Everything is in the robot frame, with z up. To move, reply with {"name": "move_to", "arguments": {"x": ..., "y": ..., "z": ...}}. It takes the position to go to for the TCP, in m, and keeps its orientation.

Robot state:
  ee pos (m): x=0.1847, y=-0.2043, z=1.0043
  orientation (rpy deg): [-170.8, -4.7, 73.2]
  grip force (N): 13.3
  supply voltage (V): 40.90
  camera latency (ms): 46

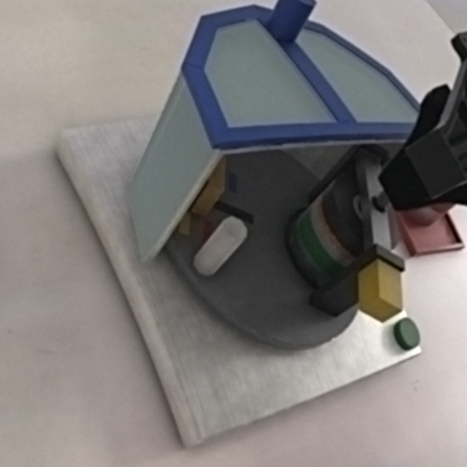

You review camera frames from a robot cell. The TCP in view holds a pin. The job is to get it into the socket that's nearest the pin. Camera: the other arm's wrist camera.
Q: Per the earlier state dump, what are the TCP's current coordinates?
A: x=0.1847, y=-0.2043, z=1.0043

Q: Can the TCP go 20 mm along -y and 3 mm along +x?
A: {"name": "move_to", "arguments": {"x": 0.1877, "y": -0.2243, "z": 1.0043}}
